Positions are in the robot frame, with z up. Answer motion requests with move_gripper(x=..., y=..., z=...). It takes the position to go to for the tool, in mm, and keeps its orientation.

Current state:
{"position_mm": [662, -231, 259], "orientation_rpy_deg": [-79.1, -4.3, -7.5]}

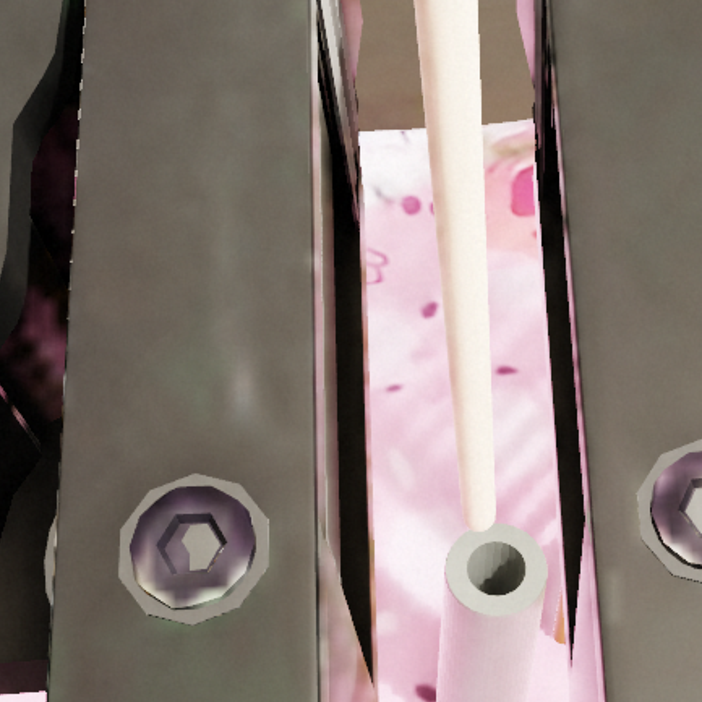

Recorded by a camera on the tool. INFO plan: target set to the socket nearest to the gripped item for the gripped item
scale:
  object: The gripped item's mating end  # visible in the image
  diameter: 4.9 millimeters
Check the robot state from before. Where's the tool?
[662, -231, 259]
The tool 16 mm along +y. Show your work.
Now at [662, -231, 259]
Move by [0, 16, 0]
x: 662 + 0 = 662
y: -231 + 16 = -215
z: 259 + 0 = 259
=> move_gripper(x=662, y=-215, z=259)
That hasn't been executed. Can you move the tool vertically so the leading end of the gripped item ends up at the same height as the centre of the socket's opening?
move_gripper(x=662, y=-231, z=240)
